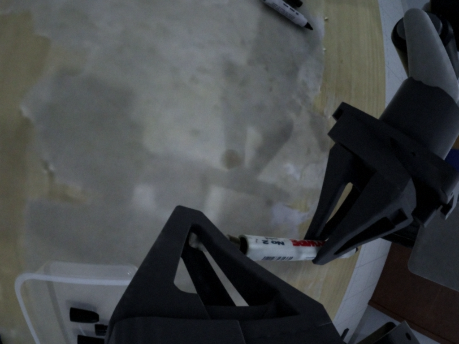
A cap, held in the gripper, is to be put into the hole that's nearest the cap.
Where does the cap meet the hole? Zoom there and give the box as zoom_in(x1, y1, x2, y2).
zoom_in(160, 190, 260, 290)
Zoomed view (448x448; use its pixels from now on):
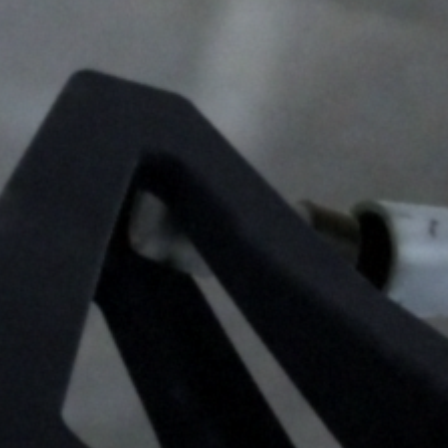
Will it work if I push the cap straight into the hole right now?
Not yet. Swing the cap's tail end 11° down in the image and 5° towards the camera, pivoting on its leading end. Then slide it straight in.
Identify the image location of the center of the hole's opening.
(362, 257)
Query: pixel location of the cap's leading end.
(336, 258)
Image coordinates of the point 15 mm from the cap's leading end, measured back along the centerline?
(225, 223)
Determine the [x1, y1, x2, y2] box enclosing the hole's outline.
[336, 209, 390, 305]
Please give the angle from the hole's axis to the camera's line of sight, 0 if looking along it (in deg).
56
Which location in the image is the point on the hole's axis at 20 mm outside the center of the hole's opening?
(216, 243)
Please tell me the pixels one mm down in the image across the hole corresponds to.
8.0
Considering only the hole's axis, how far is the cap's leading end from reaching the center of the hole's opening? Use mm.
4.0 mm
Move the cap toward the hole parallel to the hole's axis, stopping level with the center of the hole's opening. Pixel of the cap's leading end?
(363, 260)
